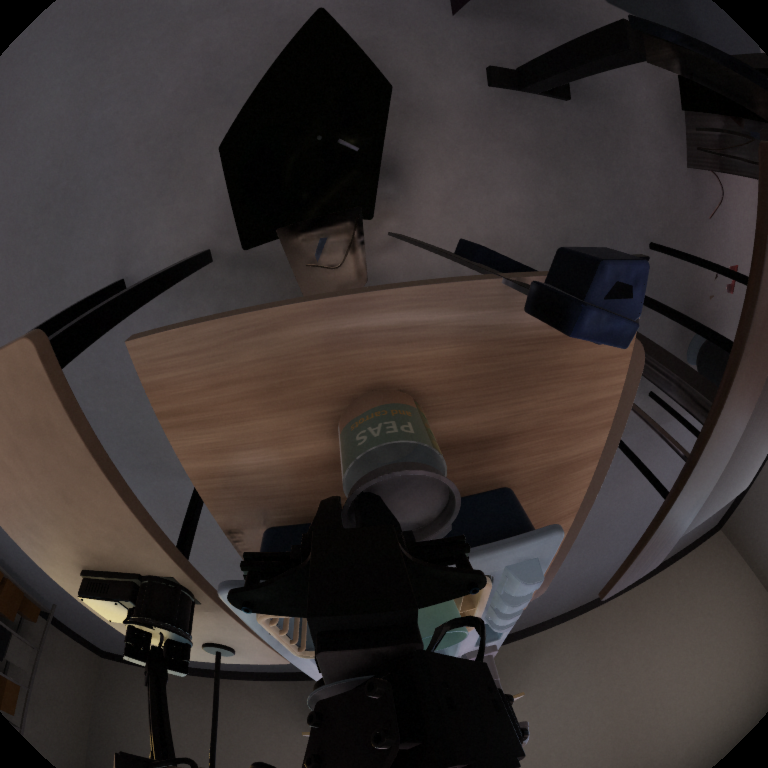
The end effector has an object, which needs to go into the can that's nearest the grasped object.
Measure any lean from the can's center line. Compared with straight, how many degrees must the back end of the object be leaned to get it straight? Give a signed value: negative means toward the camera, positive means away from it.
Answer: +2°
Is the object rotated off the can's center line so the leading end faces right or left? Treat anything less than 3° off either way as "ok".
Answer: ok
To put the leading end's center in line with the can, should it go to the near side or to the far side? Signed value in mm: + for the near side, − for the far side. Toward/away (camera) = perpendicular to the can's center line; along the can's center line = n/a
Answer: 1.7
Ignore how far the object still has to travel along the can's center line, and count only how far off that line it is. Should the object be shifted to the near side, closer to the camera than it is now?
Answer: Yes
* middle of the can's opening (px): (395, 481)
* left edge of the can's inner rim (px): (346, 493)
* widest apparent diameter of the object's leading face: 105 px
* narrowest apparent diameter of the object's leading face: 69 px
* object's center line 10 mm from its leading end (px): (402, 514)
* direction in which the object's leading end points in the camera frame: [-0.14, -0.47, 0.87]
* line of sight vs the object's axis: 49°
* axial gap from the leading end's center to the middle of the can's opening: 13.9 mm
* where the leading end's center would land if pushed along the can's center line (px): (395, 483)
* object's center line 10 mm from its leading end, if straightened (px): (402, 514)
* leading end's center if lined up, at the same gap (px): (400, 498)
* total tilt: 2°
